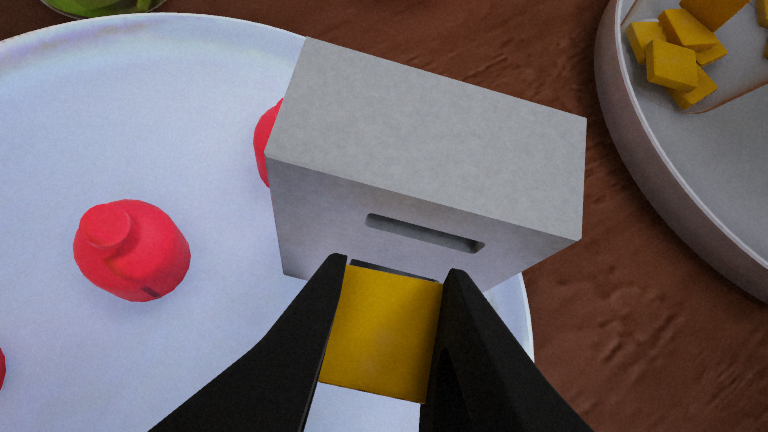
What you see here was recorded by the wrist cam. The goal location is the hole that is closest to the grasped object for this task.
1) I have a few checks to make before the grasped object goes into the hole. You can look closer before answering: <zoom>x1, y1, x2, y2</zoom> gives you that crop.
<zoom>220, 92, 560, 432</zoom>
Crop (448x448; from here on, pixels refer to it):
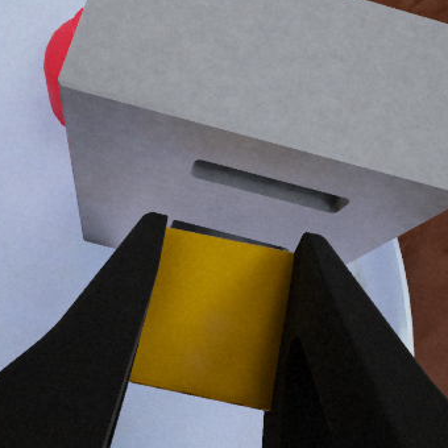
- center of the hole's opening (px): [268, 187]
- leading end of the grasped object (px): [228, 241]
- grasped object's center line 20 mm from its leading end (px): [202, 376]
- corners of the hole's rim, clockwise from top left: [195, 158], [352, 199], [334, 214], [189, 175]
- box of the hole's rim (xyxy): [189, 158, 352, 214]
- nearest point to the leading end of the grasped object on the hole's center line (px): [257, 247]
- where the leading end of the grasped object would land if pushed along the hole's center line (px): [241, 181]
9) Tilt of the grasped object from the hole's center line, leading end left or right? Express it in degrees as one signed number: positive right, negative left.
-0.8
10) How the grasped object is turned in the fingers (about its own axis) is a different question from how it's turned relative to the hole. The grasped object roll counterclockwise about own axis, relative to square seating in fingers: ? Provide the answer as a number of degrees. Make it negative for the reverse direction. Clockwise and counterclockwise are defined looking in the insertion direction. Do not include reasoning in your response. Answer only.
6.6
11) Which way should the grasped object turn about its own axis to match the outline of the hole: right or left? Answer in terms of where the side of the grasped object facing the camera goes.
right
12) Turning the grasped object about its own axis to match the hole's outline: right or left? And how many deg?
right, 7.0°
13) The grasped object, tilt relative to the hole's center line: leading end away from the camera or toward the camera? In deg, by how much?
toward, 4.1°
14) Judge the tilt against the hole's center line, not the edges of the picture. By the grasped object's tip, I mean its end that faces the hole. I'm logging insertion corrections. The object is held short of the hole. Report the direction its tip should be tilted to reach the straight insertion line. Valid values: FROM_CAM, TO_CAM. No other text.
FROM_CAM
